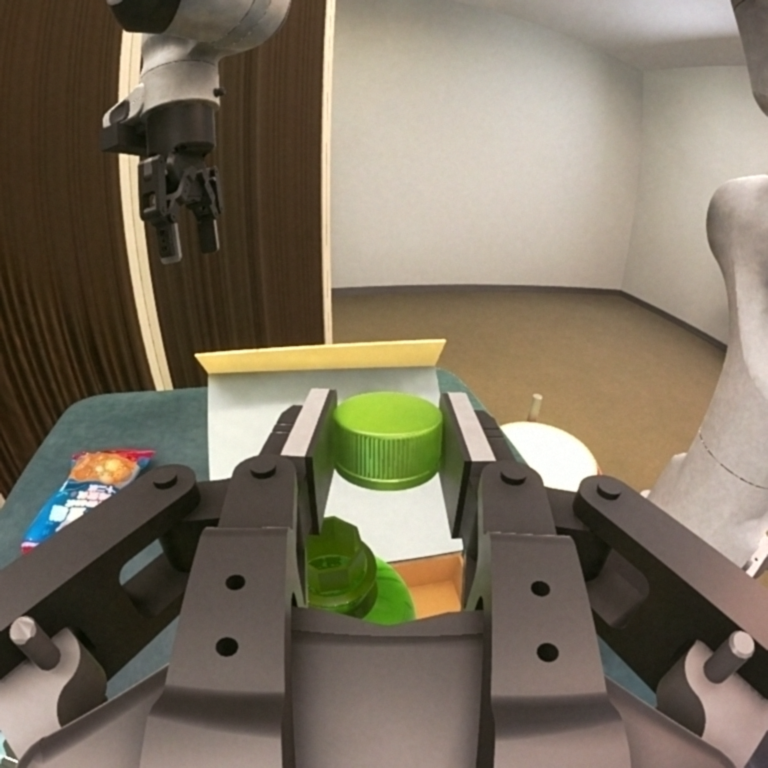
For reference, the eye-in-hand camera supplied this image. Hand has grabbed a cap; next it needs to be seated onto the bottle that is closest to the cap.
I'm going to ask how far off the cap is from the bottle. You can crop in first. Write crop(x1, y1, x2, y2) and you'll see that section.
crop(230, 330, 570, 670)
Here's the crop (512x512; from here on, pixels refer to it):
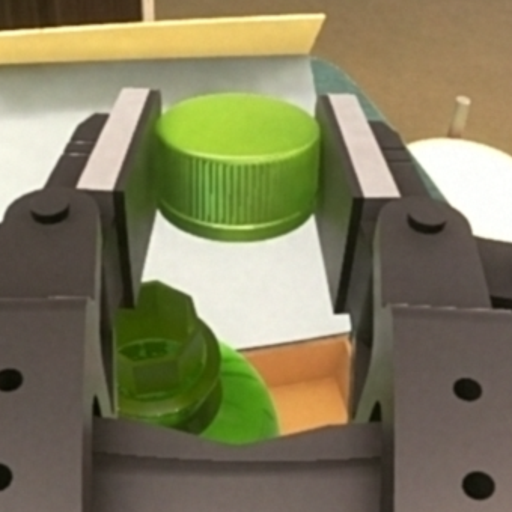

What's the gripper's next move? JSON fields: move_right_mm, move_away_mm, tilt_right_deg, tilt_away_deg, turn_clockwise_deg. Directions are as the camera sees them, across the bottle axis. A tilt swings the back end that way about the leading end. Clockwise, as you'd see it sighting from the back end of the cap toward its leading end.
{"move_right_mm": -19.2, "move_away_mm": -4.1, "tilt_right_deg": 0, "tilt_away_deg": -10, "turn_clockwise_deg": 0}

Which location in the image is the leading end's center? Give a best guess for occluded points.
[236, 197]

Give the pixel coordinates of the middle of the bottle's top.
[145, 320]

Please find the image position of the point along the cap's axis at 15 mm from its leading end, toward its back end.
[237, 125]

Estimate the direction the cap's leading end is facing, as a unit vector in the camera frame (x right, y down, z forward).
[-0.02, 0.94, 0.33]

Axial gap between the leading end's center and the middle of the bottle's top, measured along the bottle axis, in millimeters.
32 mm

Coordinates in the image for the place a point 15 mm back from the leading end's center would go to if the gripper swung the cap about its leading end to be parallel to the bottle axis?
[238, 132]

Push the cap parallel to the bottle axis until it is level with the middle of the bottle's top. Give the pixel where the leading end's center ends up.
[231, 304]
